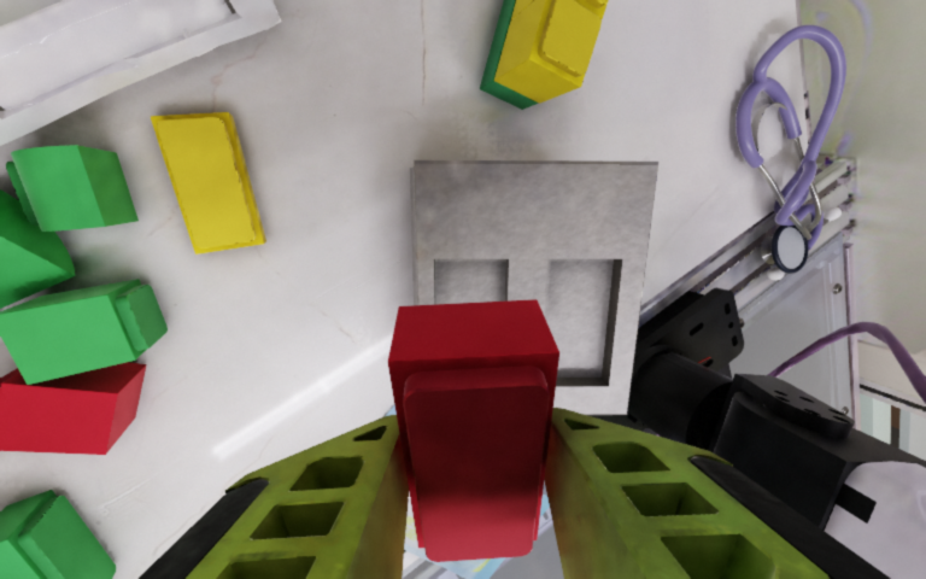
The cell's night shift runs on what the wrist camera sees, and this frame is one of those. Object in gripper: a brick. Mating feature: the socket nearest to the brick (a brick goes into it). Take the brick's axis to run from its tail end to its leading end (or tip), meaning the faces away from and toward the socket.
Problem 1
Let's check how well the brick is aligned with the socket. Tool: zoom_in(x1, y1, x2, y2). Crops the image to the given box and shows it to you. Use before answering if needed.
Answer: zoom_in(210, 69, 720, 579)
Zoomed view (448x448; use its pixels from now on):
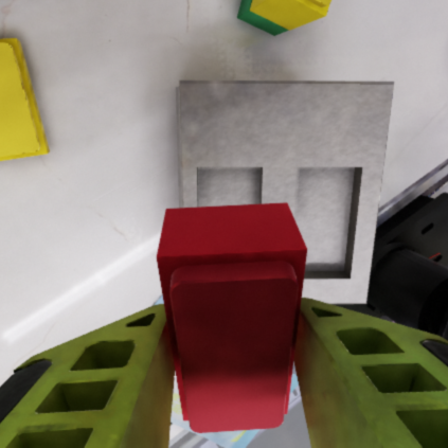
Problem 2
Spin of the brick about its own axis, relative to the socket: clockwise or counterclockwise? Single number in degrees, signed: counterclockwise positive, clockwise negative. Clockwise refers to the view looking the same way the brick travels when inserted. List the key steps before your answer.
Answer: Across its leading end, its midline runs from [177, 297] to [280, 291]
Matched to the socket, that would run from [177, 295] to [280, 292]
So it's rolled about 2° counterclockwise
Final answer: 2
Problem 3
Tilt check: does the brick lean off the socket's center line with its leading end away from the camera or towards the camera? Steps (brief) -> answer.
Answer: Leading end at [229, 294]
20 mm back along its center line: [234, 353]
If it were straight, that would be at [232, 338]
The difference has a component of 17.5 px away from the camera
At about 3.4 px/mm, that's 17.5 / 3.4 = 5.1 mm
Its tail end leans asin(5.1 / 20) = 15° that way, so its leading end points towards the camera
Final answer: Towards
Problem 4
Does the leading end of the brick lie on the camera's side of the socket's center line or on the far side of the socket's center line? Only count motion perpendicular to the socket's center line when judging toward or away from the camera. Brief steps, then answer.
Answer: Leading end at [229, 294], socket at [229, 225]
Gap along the axis ≈ 88.0 mm
Pushed straight in, it lands at [223, 210]
Its miss has a component of 16.3 px towards the camera
Scale that way ≈ 1.66 px/mm
Offset = 16.3 / 1.66 = 9.8 mm
Final answer: Camera's side
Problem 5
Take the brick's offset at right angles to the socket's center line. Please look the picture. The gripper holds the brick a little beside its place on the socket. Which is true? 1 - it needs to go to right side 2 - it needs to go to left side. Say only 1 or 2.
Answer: 1
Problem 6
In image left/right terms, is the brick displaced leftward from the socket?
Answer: Yes
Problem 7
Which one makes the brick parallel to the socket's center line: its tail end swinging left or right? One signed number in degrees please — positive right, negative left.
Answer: 0
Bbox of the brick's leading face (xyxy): [165, 202, 287, 362]
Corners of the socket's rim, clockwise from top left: [196, 167], [262, 166], [259, 279], [198, 279]
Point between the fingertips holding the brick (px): [230, 310]
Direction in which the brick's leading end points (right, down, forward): [-0.05, -0.49, 0.87]
